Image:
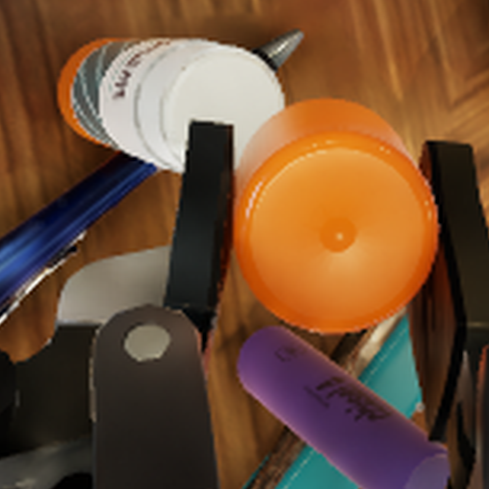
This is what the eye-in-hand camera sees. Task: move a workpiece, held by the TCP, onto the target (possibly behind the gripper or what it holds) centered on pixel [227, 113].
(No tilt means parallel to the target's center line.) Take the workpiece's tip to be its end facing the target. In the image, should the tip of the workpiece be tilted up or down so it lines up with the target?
down
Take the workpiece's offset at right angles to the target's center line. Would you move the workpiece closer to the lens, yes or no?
Yes
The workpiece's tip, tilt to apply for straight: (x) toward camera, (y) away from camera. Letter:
x
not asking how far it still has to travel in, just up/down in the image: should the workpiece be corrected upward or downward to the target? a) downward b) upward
b
